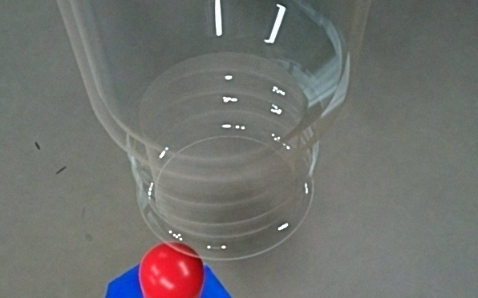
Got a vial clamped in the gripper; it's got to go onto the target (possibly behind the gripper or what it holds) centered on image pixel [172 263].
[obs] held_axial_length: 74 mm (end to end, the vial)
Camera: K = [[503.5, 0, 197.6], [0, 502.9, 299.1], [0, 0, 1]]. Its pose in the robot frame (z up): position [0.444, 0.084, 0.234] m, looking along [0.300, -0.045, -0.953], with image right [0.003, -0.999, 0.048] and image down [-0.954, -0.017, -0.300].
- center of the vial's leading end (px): [225, 190]
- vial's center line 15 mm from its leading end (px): [220, 98]
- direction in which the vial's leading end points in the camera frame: [0.08, 0.47, 0.88]
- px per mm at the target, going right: 5.4
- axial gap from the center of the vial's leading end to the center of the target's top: 27 mm
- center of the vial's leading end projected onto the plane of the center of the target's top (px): [210, 263]

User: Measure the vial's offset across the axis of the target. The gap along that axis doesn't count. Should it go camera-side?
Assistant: Yes.

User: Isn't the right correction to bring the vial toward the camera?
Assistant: Yes

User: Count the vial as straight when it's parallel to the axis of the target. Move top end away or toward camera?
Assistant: toward

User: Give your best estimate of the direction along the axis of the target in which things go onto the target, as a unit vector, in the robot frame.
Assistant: [0.00, 0.00, -1.00]

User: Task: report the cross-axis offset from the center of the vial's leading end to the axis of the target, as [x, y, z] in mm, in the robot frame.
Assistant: [-0.2, 7.1, 0.0]

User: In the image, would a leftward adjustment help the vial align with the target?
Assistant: Yes

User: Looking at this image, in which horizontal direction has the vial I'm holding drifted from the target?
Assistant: To the right.

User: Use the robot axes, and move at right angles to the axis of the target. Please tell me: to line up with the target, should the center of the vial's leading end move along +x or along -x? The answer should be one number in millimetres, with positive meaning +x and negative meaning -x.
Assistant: 0

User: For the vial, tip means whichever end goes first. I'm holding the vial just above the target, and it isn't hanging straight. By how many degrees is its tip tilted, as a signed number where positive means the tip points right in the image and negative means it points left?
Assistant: 8°

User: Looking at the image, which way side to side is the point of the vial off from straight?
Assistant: Right

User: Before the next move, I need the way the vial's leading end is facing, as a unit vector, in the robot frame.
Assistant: [-0.18, -0.13, -0.97]
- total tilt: 13 deg
